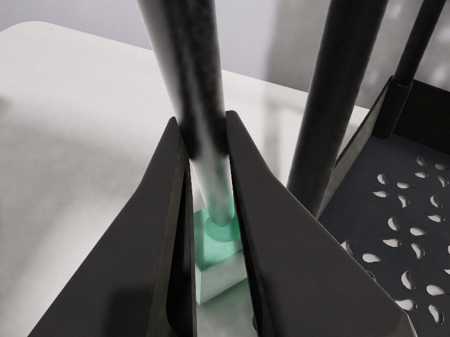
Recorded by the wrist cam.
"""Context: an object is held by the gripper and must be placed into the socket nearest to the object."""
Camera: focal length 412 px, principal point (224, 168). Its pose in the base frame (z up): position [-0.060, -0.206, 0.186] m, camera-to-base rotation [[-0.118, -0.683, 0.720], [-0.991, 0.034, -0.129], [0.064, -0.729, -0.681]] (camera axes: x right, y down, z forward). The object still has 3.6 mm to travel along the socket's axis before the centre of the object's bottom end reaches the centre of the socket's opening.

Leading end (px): (221, 213)
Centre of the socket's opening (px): (223, 226)
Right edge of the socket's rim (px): (242, 228)
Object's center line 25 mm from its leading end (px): (218, 198)
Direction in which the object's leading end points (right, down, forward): [0.04, 0.35, 0.94]
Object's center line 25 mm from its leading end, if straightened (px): (224, 176)
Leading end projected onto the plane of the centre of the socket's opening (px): (221, 217)
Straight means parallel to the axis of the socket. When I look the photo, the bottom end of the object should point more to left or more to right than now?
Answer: left
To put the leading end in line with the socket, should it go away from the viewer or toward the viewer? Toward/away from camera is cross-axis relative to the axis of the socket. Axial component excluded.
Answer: Toward
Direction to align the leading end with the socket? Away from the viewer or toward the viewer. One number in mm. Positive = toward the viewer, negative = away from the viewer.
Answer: 5.6
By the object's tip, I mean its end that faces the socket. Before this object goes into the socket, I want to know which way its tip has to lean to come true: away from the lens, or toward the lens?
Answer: Toward the lens
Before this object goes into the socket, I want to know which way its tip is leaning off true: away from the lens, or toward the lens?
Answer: Away from the lens
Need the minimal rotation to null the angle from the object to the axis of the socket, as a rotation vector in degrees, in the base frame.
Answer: [9, 26, 0]
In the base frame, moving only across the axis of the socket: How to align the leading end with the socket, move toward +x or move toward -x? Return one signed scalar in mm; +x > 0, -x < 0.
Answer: -5.7
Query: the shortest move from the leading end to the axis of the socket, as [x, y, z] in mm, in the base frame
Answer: [-5.7, -0.3, 0.0]
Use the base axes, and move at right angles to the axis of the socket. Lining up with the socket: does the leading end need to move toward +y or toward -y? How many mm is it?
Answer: 0.3 mm -y
